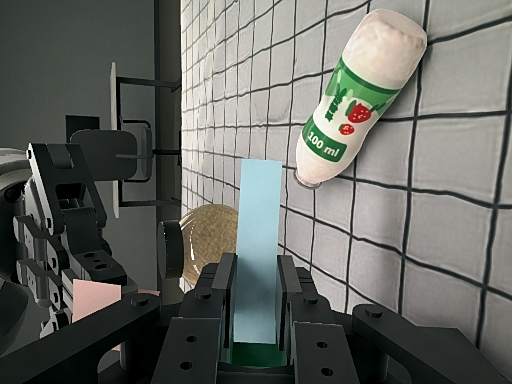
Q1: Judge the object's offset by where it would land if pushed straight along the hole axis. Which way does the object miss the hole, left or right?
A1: left
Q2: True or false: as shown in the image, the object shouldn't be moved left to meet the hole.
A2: True
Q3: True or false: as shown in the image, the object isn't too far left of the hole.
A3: False
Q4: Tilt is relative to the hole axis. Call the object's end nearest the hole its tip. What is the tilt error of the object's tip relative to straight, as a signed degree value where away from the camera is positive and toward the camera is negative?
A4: -11°
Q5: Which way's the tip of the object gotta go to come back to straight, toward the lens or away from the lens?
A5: Away
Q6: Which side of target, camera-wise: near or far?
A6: Far.
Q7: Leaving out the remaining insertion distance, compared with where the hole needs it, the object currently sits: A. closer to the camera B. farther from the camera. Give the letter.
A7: B
